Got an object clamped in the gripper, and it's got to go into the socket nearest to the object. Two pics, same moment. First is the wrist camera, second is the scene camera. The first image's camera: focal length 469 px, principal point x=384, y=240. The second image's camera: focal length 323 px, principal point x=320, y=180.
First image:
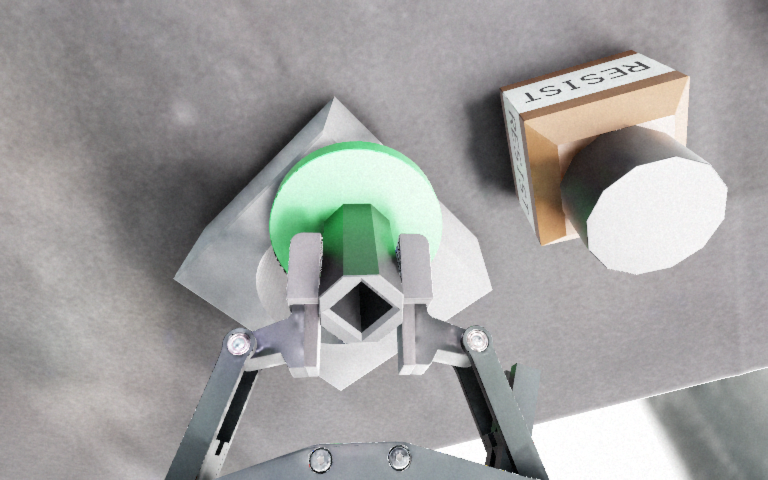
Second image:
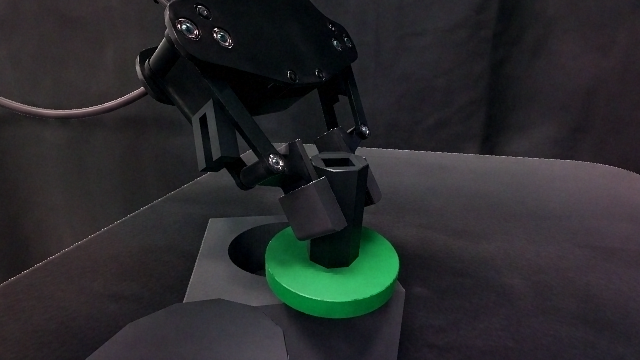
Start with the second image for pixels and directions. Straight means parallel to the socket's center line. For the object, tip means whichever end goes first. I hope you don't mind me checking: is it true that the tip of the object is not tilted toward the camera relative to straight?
Yes
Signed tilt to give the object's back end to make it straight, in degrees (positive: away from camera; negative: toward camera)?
+6°
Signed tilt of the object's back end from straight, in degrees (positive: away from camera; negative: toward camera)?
-6°
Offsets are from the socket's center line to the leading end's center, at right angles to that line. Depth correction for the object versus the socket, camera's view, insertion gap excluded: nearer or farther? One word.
farther
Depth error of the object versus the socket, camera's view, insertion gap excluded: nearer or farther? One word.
nearer
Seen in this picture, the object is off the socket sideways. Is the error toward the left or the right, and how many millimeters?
Toward the right, 21 mm
